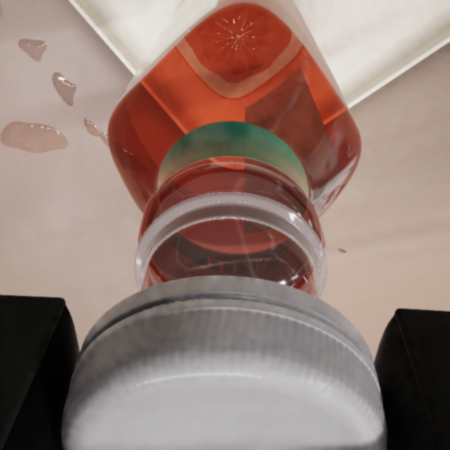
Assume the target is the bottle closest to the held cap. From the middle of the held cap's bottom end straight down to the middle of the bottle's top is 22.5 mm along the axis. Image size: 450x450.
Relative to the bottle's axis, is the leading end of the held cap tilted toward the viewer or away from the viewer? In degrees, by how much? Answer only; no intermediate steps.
1° toward
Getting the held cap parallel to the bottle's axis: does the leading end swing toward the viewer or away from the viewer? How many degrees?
1° away
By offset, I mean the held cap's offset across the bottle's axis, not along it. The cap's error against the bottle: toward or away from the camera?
Toward
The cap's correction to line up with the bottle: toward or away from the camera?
Away
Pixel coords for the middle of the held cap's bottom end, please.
[225, 383]
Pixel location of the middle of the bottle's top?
[227, 326]
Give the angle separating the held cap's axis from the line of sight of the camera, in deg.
53
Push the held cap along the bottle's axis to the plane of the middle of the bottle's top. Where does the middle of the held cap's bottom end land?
[229, 278]
